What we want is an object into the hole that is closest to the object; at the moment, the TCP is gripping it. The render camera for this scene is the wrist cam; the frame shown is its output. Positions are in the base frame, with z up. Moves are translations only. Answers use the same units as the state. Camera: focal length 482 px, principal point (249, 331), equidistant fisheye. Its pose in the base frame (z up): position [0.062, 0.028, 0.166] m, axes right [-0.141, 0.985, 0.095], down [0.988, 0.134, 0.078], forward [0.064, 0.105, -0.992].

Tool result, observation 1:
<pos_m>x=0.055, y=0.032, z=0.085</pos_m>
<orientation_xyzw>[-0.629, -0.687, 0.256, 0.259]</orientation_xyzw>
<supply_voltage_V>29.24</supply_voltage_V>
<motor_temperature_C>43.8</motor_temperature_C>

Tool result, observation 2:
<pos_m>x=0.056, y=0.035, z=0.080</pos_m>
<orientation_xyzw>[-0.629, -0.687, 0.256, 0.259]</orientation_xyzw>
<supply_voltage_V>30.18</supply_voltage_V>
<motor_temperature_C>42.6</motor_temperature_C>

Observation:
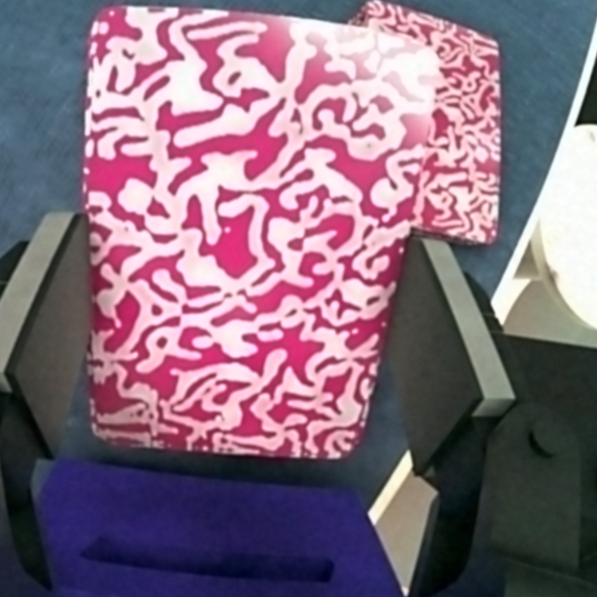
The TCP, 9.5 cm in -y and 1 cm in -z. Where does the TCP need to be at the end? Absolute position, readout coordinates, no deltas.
x=0.056, y=-0.060, z=0.070
